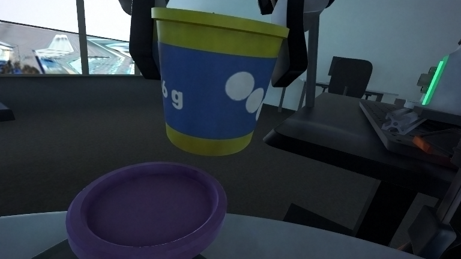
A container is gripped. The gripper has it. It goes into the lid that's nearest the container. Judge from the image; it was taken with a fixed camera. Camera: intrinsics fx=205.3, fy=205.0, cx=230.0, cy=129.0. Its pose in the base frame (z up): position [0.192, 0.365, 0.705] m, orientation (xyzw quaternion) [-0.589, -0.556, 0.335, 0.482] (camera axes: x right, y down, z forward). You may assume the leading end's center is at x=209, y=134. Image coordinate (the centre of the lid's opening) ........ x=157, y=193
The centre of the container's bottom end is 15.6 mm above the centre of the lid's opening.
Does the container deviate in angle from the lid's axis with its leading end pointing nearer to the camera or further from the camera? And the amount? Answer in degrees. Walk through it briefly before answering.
If it were straight, the container would be seen about 70° from end-on
It's seen about 63° from end-on
Its top leans 70 - 63 = 7° nearer to the camera, so its leading end points further from the camera
Answer: 7 deg further

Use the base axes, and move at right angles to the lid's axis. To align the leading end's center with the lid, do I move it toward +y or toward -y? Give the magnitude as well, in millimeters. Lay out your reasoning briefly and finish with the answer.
Move to the right ≈ -18.9 mm, along [0.00, 1.00, 0.00]
Move further from the camera ≈ -23.3 mm, along [-1.00, 0.00, 0.00]
y: -18.9 × 1.0 + -23.3 × 0.0 = -18.9 mm
Answer: 18.9 mm -y

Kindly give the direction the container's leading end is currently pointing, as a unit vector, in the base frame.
[-0.11, 0.03, -0.99]

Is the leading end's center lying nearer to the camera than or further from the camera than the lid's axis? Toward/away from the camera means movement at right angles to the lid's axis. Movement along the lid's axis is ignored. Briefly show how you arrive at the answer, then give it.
Leading end at x=209, y=134, lid at x=157, y=193
Gap along the axis ≈ 15.6 mm
Pushed straight in, it lands at x=206, y=164
Its miss has a component of 30.3 px further from the camera
Scale that way ≈ 1.3 px/mm
Offset = 30.3 / 1.3 = 23.3 mm
Answer: further

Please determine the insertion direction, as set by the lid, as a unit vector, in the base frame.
[0.00, 0.00, -1.00]

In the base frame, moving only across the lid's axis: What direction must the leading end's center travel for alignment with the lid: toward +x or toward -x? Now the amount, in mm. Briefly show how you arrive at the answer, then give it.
Move to the right ≈ -18.9 mm, along [0.00, 1.00, 0.00]
Move further from the camera ≈ -23.3 mm, along [-1.00, 0.00, 0.00]
x: -18.9 × 0.0 + -23.3 × -1.0 = 23.3 mm
Answer: 23.3 mm +x

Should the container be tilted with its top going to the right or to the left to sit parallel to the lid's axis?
right
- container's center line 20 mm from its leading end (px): x=214, y=92
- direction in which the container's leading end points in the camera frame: [-0.13, 0.90, 0.41]
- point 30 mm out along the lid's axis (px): x=160, y=113
